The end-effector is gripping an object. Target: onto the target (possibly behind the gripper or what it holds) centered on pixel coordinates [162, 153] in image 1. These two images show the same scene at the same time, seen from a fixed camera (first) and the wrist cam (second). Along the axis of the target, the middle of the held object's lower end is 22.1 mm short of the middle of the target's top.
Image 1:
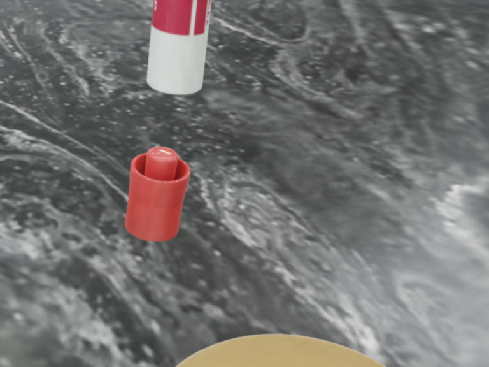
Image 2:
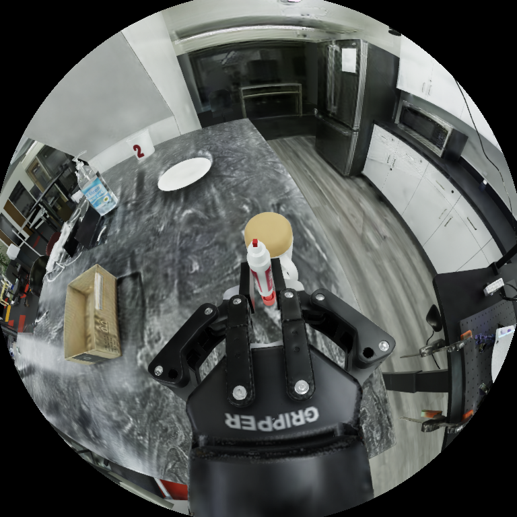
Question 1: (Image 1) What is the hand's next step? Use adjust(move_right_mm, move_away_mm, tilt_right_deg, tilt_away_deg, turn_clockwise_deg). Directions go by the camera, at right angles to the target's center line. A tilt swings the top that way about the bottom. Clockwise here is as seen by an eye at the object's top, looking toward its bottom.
adjust(-0.2, -3.6, 3, -6, 0)
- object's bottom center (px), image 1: (174, 85)
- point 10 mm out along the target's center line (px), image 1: (167, 125)
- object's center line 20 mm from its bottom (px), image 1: (180, 22)
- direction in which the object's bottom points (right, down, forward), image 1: [-0.11, 0.90, 0.41]
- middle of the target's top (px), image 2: (268, 293)
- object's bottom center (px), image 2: (265, 289)
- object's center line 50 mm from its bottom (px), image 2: (262, 275)
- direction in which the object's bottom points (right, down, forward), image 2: [0.09, 0.42, 0.90]
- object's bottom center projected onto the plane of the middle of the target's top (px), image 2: (266, 296)
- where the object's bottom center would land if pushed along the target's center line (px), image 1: (164, 148)
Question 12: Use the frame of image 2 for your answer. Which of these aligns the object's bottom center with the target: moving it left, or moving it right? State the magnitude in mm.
right, 2.0 mm
